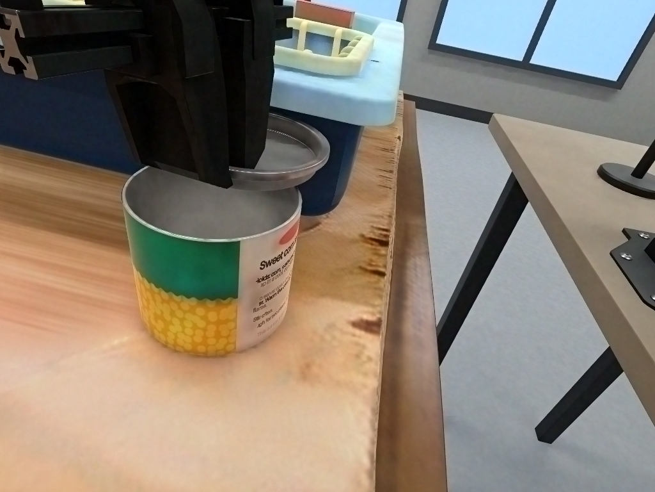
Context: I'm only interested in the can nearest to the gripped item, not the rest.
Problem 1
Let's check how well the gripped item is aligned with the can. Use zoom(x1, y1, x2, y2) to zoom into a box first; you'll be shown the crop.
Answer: zoom(80, 0, 420, 340)
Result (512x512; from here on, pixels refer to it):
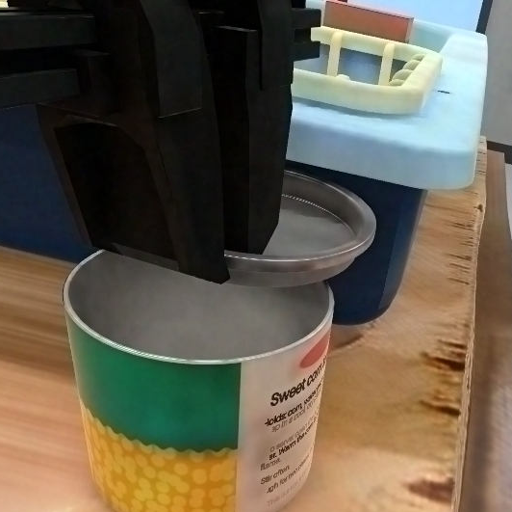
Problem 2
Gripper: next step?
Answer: Move the gripped item 11.1 mm left and 20.5 mm toward the camera. Then guide it straight in.
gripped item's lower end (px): (254, 235)
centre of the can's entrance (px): (206, 286)
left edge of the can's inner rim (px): (70, 279)
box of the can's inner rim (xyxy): [68, 234, 328, 358]
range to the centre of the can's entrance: 14.2 cm
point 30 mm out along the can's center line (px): (206, 156)
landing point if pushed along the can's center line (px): (253, 251)
